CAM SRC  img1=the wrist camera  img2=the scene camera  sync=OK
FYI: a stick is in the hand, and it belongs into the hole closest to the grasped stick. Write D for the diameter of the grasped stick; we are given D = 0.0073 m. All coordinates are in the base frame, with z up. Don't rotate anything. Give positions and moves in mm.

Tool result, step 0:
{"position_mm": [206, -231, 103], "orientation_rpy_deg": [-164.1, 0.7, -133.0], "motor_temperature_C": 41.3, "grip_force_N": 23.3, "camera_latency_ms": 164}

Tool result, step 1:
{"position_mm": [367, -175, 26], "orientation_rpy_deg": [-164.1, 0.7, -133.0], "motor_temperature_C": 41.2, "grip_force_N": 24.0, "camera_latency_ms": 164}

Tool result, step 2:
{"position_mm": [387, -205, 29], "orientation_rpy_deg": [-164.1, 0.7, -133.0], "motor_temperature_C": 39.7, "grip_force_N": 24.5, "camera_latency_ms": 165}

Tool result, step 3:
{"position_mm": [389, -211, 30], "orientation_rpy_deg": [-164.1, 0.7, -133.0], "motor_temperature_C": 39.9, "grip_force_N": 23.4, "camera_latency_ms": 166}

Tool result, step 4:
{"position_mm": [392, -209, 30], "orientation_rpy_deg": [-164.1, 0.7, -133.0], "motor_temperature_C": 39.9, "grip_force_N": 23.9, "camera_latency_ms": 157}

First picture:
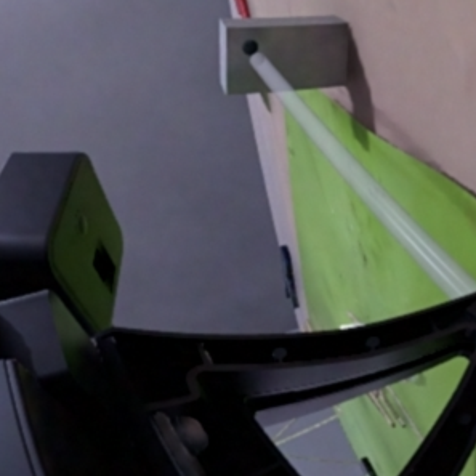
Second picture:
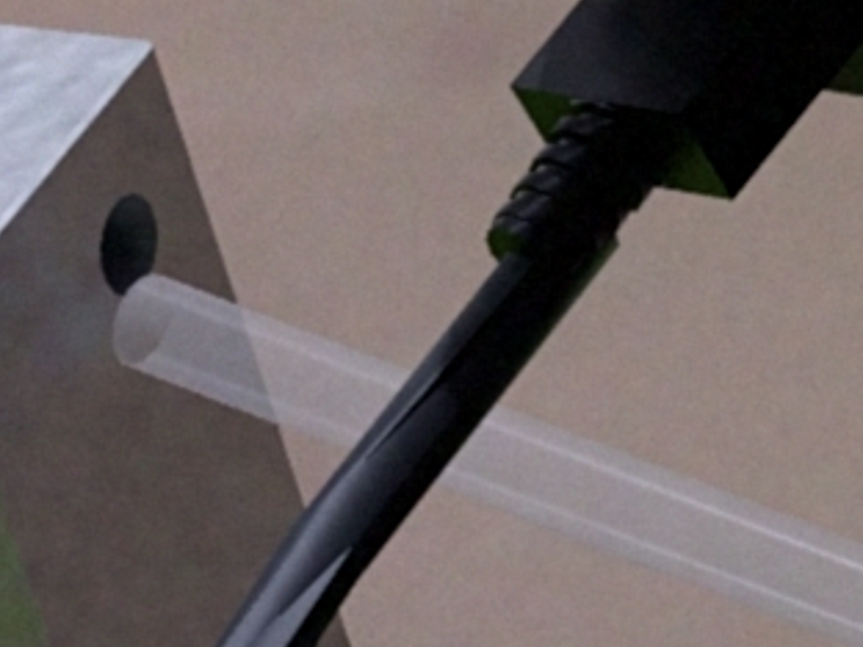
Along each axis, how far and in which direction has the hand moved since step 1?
[25, -34, 4]
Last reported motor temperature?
39.9 C
